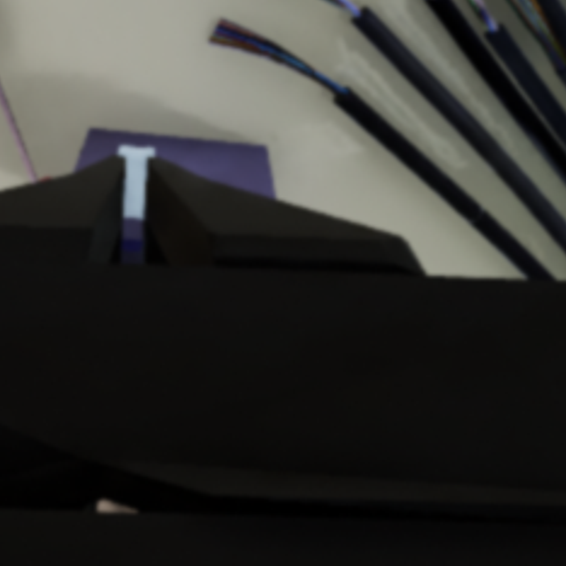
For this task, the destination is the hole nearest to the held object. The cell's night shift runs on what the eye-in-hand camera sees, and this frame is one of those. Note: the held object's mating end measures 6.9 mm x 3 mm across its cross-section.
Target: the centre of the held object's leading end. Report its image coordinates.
[133, 216]
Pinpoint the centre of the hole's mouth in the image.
[121, 243]
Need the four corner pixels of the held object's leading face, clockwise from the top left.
[116, 210], [151, 214], [150, 222], [114, 218]
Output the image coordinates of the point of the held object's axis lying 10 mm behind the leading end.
[137, 168]
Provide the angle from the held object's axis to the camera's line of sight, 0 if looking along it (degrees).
60°
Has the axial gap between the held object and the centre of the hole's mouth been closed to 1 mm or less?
No
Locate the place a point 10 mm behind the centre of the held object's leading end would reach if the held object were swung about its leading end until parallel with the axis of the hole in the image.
[137, 169]
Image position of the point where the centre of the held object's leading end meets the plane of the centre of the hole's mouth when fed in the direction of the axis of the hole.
[130, 249]
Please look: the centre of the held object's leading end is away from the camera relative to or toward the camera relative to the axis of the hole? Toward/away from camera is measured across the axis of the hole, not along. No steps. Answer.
Toward
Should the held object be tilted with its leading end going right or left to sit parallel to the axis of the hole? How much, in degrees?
0°
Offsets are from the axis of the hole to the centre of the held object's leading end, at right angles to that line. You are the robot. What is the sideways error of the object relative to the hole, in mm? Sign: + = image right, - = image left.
+1.8 mm
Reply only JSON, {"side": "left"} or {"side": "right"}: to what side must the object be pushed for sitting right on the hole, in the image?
{"side": "left"}
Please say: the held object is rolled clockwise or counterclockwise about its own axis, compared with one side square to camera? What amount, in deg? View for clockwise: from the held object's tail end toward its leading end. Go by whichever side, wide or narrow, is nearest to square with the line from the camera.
Unclear from this view: probably between 12° clockwise and 18° counterclockwise. A closer look or another angle would help.
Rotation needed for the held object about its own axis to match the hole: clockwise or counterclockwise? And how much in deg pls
Hard to tell from this view: somewhere between 17° clockwise and 13° counterclockwise. A closer look or another angle would help.
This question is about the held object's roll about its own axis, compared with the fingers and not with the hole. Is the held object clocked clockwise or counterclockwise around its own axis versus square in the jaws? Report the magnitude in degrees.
Hard to tell from this view: probably between 27° clockwise and 3° counterclockwise. I'd look again from closer, or from another side.
